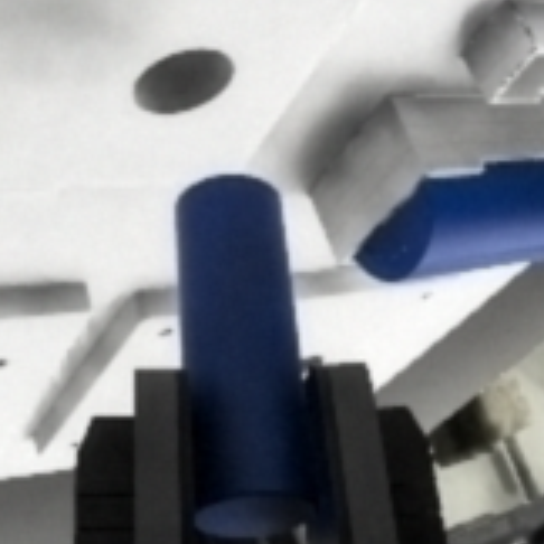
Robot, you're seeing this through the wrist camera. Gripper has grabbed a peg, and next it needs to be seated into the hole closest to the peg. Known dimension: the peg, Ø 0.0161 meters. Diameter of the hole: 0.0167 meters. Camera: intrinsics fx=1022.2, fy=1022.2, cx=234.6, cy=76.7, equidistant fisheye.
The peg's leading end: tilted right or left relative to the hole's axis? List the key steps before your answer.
Leading end at (228, 205)
30 mm back along its center line: (243, 384)
If it were straight, that would be at (295, 388)
The difference has a component of 46.3 px left
At about 7.44 px/mm, that's 46.3 / 7.44 = 6.2 mm
Its rear end leans asin(6.2 / 30) = 12° that way, so its leading end points right
Answer: right
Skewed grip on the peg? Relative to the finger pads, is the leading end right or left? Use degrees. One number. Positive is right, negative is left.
0
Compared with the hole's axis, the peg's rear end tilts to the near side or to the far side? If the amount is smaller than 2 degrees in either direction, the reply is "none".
near side
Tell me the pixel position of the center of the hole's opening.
(183, 83)
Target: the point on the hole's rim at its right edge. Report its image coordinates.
(233, 65)
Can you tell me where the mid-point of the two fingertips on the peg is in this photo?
(248, 445)
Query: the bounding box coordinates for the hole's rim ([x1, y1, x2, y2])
[133, 49, 233, 114]
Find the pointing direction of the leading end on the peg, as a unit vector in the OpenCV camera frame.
[-0.07, -0.71, 0.70]
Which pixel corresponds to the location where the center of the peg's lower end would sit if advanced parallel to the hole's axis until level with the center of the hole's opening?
(183, 83)
